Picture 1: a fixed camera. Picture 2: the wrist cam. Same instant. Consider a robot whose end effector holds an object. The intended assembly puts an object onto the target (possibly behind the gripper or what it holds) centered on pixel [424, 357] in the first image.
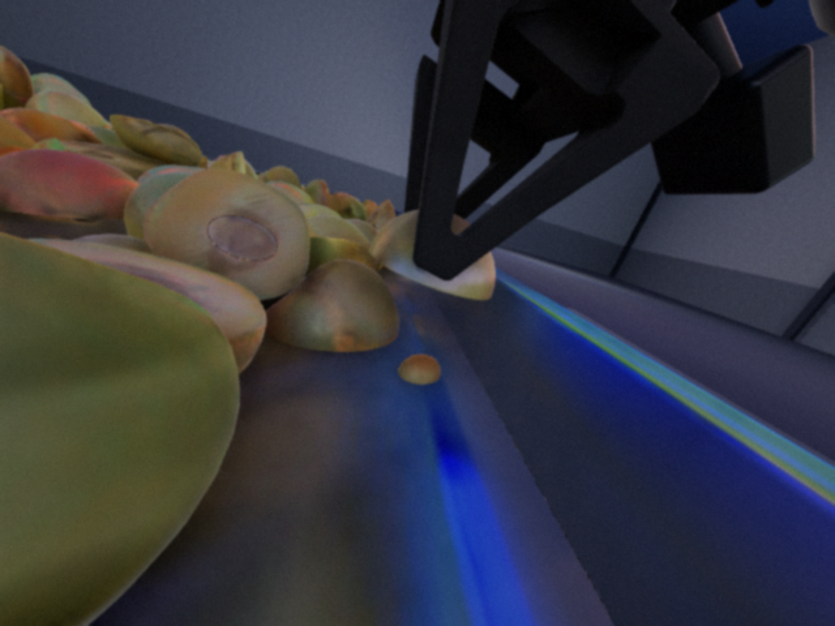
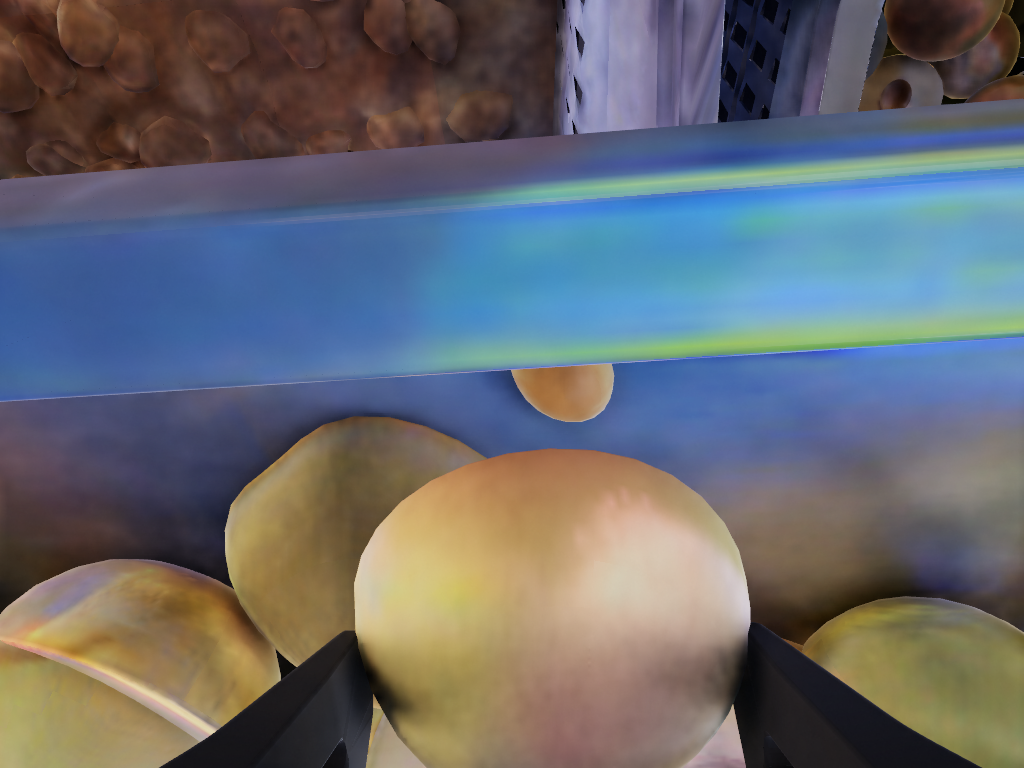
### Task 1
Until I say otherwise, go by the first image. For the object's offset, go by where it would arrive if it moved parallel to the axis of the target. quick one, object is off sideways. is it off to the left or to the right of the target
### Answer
to the left
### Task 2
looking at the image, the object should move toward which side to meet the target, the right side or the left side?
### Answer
the right side
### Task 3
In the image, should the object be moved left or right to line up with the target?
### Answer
Right
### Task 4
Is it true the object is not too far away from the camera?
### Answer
No
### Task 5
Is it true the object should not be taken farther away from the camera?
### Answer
Yes
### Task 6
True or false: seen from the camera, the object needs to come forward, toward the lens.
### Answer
True
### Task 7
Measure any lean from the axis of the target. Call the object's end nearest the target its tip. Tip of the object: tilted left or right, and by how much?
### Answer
Left by 5°
